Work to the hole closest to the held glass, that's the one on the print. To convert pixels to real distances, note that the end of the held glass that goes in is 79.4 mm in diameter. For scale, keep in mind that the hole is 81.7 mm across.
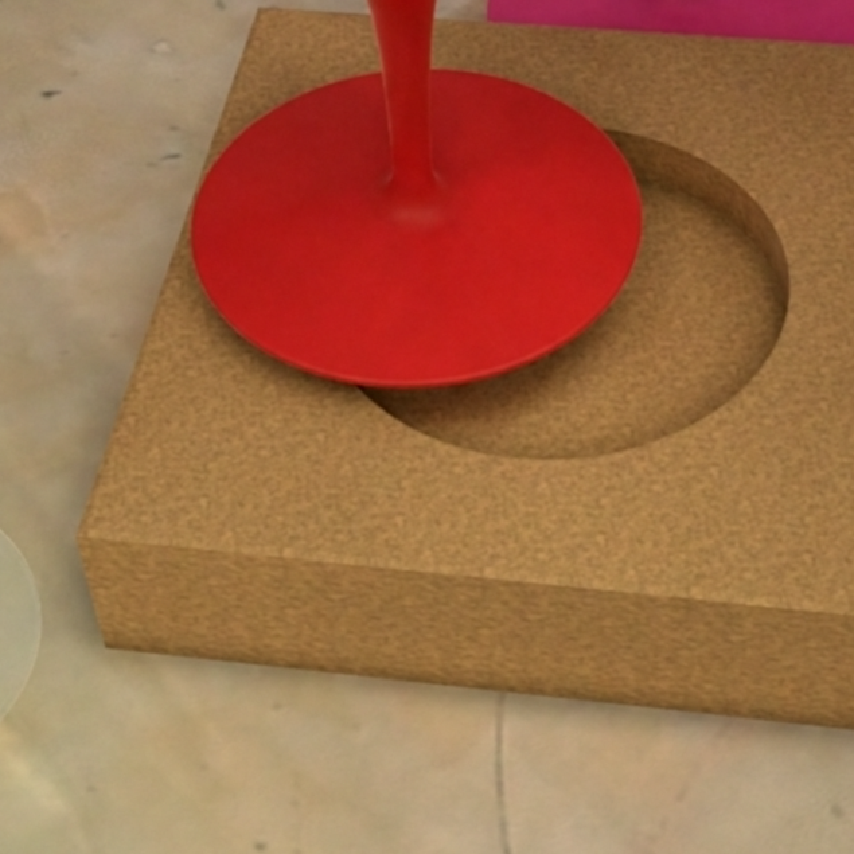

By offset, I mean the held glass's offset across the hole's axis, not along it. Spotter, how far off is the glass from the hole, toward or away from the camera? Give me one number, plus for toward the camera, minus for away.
-11.9 mm
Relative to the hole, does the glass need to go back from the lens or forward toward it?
Forward toward the lens, 11.9 mm.
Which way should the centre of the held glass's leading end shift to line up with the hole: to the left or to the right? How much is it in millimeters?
Right, 23.4 mm
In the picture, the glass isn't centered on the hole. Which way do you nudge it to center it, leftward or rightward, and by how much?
Rightward, 23.4 mm
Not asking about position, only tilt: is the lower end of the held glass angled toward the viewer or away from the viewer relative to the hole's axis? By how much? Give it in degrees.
Away, 1 deg
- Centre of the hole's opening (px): (553, 283)
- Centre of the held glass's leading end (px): (415, 223)
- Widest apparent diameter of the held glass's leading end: 450 px
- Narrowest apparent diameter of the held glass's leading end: 313 px
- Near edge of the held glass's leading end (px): (423, 390)
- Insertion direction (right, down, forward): [0.07, 0.64, 0.76]
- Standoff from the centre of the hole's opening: 5.3 mm
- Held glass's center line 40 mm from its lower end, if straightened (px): (398, 46)
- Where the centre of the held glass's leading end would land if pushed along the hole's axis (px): (417, 245)
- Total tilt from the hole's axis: 1 deg
